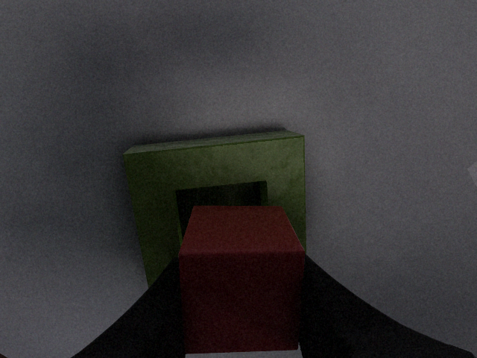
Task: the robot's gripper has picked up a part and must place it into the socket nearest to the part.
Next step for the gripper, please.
Tilt the part's back end 6.9 degrees right, pivoting on its leading end. Twist it 4.7 degrees counterclockwise, as seen from its back end. Move the part 3.8 mm left and 5.7 mm closer to the camera. Then push it straight in.

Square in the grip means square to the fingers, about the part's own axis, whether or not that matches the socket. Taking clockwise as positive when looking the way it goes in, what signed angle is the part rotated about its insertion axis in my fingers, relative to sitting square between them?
2.5°
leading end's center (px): [238, 245]
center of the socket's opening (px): [224, 228]
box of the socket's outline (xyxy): [171, 179, 271, 275]
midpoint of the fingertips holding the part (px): [239, 267]
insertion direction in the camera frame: [-0.16, -0.26, 0.95]
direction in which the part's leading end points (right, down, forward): [-0.04, -0.27, 0.96]
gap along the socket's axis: 9.6 mm
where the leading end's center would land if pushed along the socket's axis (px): [235, 236]
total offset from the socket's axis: 6.9 mm
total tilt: 7.1 degrees
